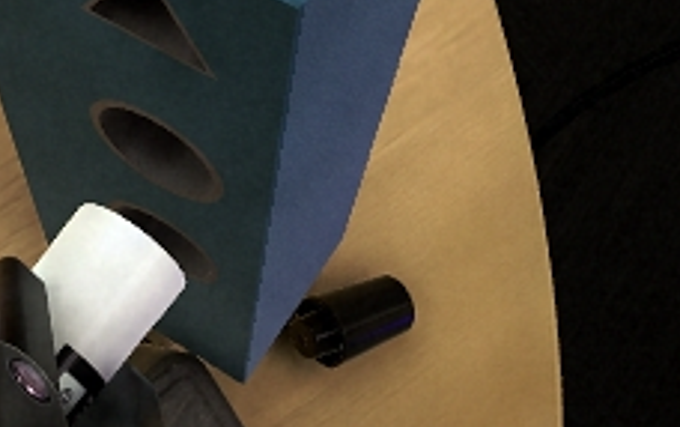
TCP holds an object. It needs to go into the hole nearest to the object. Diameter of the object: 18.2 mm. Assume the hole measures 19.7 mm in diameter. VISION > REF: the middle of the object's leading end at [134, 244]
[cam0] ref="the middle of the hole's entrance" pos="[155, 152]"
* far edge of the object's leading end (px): [125, 255]
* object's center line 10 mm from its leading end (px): [90, 299]
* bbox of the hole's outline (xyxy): [99, 107, 213, 195]
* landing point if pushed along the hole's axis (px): [191, 164]
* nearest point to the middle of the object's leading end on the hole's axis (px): [99, 229]
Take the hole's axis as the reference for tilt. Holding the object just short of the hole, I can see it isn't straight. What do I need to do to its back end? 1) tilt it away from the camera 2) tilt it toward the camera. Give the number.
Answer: 2
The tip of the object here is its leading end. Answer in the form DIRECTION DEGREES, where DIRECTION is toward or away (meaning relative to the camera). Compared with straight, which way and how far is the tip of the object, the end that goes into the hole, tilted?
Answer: toward 2
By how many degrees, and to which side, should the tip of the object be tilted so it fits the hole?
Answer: 3° to the left
